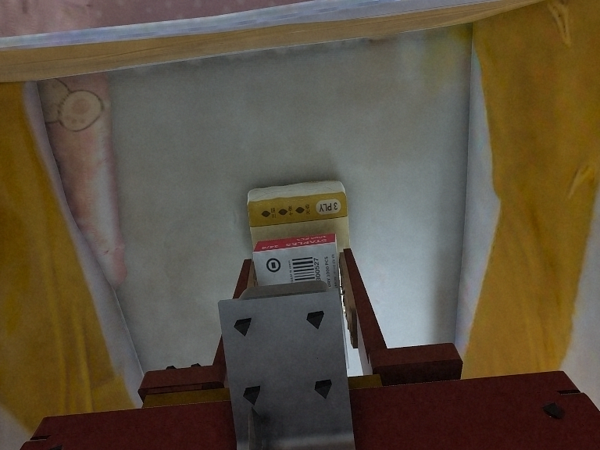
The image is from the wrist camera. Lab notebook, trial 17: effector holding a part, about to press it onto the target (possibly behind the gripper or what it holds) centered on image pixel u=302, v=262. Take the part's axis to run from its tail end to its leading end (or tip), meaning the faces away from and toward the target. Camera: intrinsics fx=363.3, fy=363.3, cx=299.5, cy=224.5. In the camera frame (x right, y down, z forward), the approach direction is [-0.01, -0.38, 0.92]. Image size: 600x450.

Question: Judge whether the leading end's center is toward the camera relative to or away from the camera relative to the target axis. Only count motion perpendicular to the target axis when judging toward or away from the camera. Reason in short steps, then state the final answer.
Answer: Leading end at (303, 298), target at (302, 262)
Gap along the axis ≈ 18.8 mm
Pushed straight on, it lands at (303, 279)
Its miss has a component of 16.8 px away from the camera
Scale that way ≈ 1.58 px/mm
Offset = 16.8 / 1.58 = 10.6 mm
So: away
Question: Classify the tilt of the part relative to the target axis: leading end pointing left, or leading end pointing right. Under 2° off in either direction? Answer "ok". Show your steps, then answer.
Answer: Leading end at (303, 298)
10 mm back along its center line: (303, 309)
If it were straight, that would be at (304, 310)
The difference has a component of 0.4 px left
At about 2.07 px/mm, that's 0.4 / 2.07 = 0.2 mm
Its tail end leans asin(0.2 / 10) = 1° that way, so its leading end points right
So: ok
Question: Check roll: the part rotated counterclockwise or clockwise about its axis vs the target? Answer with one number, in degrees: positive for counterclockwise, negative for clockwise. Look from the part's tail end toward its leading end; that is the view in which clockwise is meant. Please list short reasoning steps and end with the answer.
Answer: Across its leading end, its midline runs from (266, 302) to (341, 295)
Matched to the target, that would run from (266, 302) to (341, 295)
So it's rolled about 0°
So: 0
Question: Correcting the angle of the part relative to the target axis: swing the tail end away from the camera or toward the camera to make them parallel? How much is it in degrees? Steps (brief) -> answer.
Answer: If it were straight, the part would be seen about 34° from end-on
It's seen about 30° from end-on
Its tail end leans 34 - 30 = 4° toward the camera, so its leading end points away from the camera
So: away, 4°
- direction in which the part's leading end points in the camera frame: [0.01, -0.32, 0.95]
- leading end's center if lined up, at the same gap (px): (303, 280)
